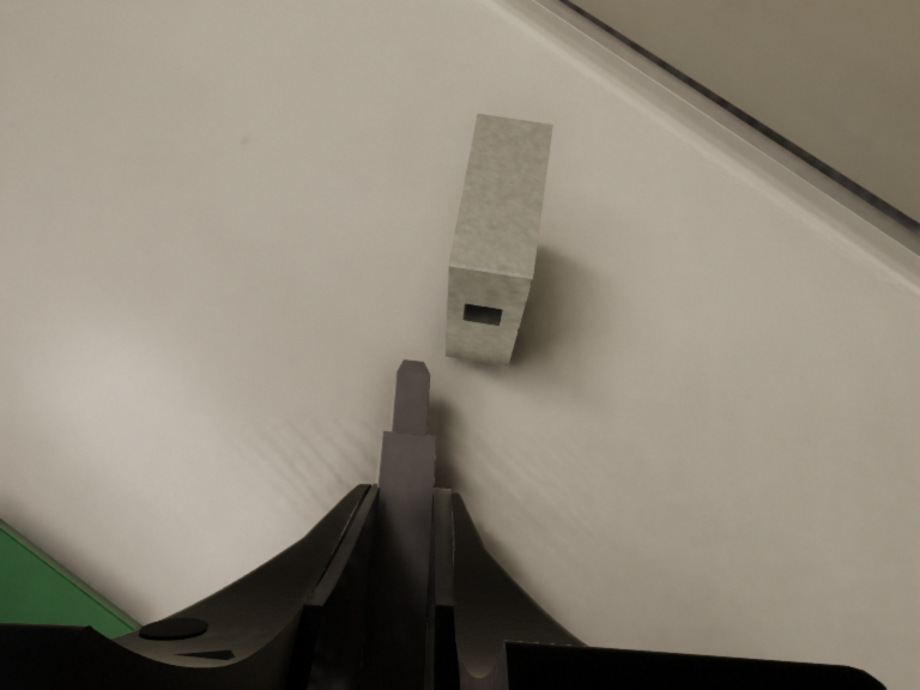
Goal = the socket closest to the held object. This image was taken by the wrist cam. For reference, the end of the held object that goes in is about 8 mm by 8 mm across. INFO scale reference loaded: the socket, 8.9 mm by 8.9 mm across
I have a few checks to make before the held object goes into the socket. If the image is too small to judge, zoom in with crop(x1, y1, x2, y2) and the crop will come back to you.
crop(290, 200, 540, 450)
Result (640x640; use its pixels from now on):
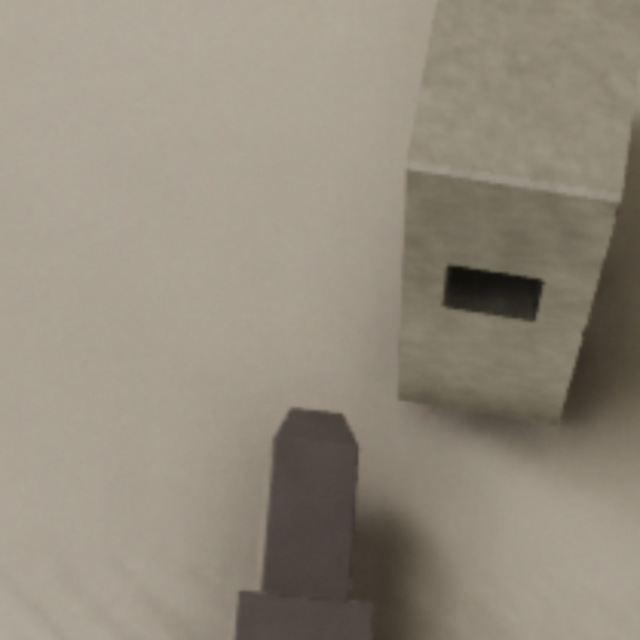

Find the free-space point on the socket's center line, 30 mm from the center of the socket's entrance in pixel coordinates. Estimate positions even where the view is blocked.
[440, 609]

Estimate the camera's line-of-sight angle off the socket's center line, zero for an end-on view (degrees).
63.7

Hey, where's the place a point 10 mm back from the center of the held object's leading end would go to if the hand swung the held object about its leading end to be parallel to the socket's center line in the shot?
[294, 518]

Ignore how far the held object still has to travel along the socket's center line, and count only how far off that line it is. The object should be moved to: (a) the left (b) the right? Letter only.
b

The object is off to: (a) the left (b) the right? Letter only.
a

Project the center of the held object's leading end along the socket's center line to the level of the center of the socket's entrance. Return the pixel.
[333, 324]

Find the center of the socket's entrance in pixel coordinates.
[491, 293]

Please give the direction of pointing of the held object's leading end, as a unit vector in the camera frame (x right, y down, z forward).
[0.03, -0.88, 0.48]

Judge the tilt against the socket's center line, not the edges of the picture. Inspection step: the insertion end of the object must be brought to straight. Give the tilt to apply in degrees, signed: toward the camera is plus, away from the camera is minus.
5.4°

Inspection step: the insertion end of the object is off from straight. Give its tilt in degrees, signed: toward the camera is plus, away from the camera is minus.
-5.4°

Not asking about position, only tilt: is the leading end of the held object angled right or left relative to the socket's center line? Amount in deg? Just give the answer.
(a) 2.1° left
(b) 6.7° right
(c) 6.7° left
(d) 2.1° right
c

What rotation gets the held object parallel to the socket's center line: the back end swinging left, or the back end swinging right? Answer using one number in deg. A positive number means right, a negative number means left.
-6.7

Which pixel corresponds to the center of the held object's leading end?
[314, 420]

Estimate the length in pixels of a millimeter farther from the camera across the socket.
4.9

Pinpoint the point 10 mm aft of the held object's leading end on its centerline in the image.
[307, 516]

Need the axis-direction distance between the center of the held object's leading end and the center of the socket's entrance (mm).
10.3

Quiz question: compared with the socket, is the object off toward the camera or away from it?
Away from it

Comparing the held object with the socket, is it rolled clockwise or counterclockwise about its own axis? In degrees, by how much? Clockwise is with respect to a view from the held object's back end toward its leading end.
8.4° clockwise

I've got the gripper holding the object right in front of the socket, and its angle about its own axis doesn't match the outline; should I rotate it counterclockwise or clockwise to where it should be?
Rotate it 8.4° counterclockwise.
